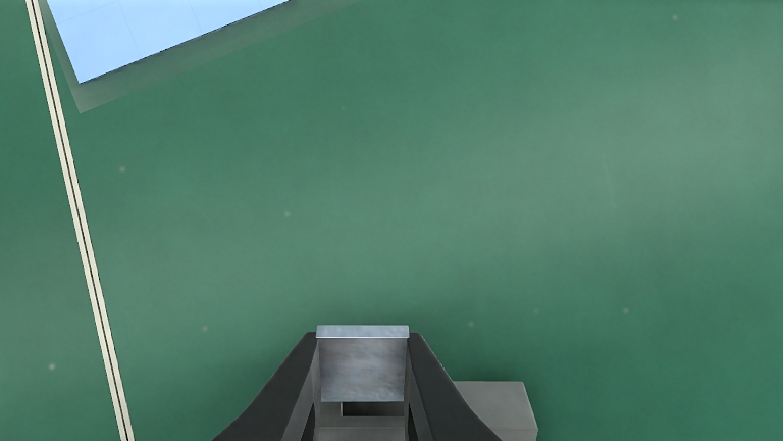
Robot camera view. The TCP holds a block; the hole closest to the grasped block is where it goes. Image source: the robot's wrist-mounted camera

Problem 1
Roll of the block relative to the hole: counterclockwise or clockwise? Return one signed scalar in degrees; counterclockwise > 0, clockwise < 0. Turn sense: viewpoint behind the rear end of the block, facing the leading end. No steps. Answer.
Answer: 1
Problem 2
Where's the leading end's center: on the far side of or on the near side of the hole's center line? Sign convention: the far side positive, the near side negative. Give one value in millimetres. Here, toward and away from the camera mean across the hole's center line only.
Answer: -2.7
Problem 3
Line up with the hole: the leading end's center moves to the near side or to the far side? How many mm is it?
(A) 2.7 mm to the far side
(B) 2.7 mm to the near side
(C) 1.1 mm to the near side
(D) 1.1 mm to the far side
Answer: A
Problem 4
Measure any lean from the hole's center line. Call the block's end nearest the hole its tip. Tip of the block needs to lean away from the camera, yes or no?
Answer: No
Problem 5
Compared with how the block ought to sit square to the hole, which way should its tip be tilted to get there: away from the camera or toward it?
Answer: Toward it
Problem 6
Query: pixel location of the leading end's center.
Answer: (362, 395)
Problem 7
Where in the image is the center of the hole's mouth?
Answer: (384, 406)
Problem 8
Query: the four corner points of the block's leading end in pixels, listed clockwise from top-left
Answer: (321, 388), (404, 388), (405, 401), (319, 402)
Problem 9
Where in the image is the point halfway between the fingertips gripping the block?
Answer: (363, 352)
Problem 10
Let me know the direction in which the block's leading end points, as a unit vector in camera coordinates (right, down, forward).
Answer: [-0.03, 0.86, 0.50]
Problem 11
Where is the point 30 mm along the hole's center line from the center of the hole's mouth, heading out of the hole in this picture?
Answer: (386, 309)
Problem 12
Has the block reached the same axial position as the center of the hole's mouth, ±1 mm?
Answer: no
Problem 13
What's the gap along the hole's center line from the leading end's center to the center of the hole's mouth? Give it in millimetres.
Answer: 7.0 mm
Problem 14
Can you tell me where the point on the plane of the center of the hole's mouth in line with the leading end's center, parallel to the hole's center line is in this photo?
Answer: (363, 416)
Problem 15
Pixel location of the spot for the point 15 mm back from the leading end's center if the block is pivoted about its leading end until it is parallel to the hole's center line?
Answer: (362, 346)
